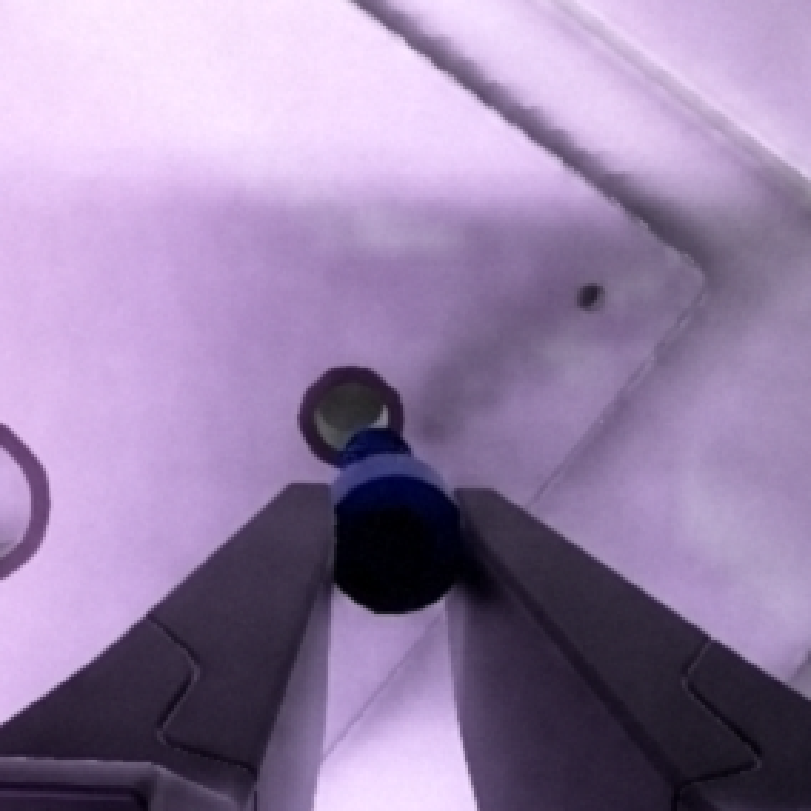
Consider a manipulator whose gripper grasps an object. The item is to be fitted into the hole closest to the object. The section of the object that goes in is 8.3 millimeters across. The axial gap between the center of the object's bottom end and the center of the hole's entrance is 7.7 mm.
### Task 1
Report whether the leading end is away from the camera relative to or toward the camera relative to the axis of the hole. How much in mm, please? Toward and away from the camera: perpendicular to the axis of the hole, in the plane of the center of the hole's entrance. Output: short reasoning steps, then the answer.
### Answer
Leading end at [376, 461], hole at [351, 419]
Gap along the axis ≈ 7.7 mm
Pushed straight in, it lands at [374, 442]
Its miss has a component of 25.4 px away from the camera
Scale that way ≈ 8.07 px/mm
Offset = 25.4 / 8.07 = 3.1 mm
So: 3.1 mm away
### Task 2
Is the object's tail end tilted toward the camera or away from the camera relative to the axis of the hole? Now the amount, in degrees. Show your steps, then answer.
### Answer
If it were straight, the object would be seen about 17° from end-on
It's seen about 16° from end-on
Its tail end leans 17 - 16 = 1° toward the camera, so its leading end points away from the camera
So: 1° toward
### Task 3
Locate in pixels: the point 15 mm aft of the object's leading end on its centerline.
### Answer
[385, 501]
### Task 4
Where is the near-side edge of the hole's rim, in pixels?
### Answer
[348, 383]
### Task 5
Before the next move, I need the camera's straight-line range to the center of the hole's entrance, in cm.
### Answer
13.5 cm
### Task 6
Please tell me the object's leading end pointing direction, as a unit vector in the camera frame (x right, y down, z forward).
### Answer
[0.01, -0.10, 1.00]
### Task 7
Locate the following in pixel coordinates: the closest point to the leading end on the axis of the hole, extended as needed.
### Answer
[352, 436]
